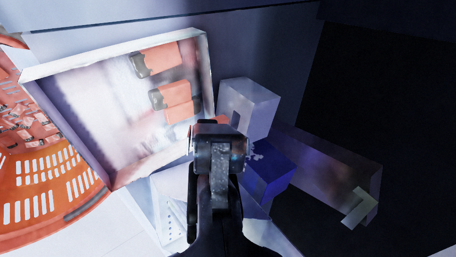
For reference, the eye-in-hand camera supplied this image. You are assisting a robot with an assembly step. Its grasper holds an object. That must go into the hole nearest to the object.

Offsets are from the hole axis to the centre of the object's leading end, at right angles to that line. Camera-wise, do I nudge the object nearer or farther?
nearer
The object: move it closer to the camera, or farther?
Closer
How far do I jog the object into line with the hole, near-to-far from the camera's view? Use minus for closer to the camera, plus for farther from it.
-3.7 mm
